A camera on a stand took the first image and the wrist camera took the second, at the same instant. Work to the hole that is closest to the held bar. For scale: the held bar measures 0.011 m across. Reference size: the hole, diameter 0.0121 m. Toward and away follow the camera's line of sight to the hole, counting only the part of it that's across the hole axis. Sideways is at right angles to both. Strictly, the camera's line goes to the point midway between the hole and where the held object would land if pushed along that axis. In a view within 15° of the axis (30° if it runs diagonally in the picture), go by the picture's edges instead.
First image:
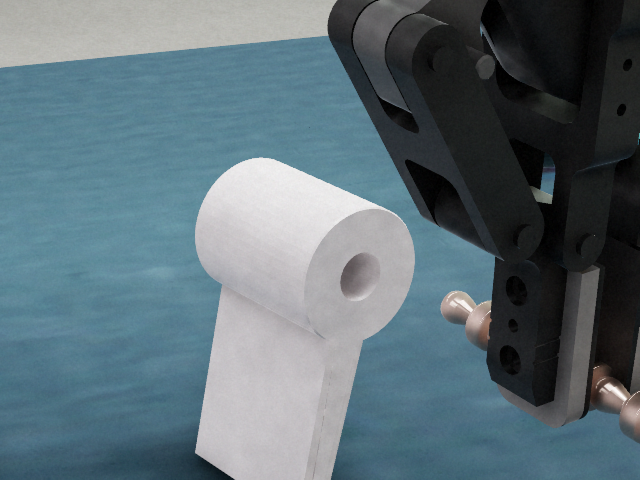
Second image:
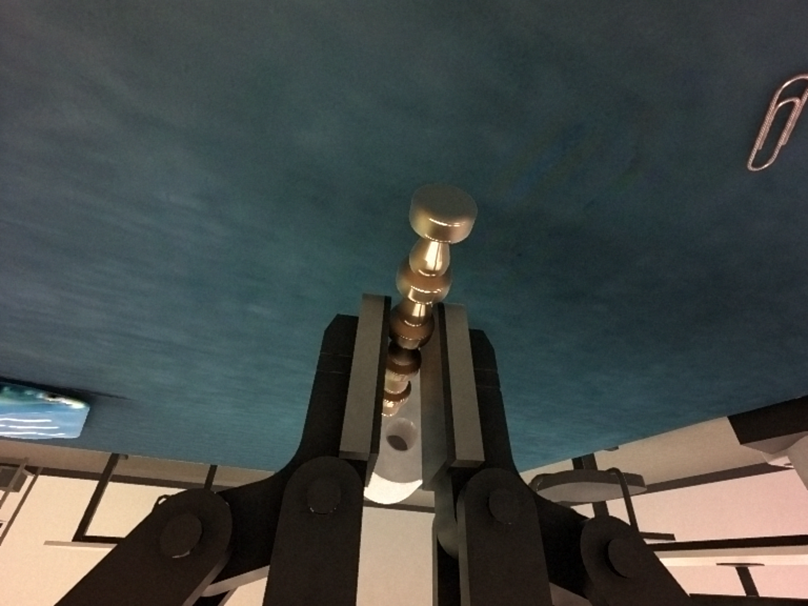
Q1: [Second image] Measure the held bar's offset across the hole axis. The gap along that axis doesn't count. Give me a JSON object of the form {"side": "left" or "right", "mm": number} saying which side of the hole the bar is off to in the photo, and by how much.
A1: {"side": "left", "mm": 8}

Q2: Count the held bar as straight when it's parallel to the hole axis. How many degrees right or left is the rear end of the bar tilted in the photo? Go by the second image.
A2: 1.7° left.

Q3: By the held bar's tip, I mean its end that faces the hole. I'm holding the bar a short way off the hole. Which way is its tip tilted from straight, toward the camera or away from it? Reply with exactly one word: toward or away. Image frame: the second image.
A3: toward
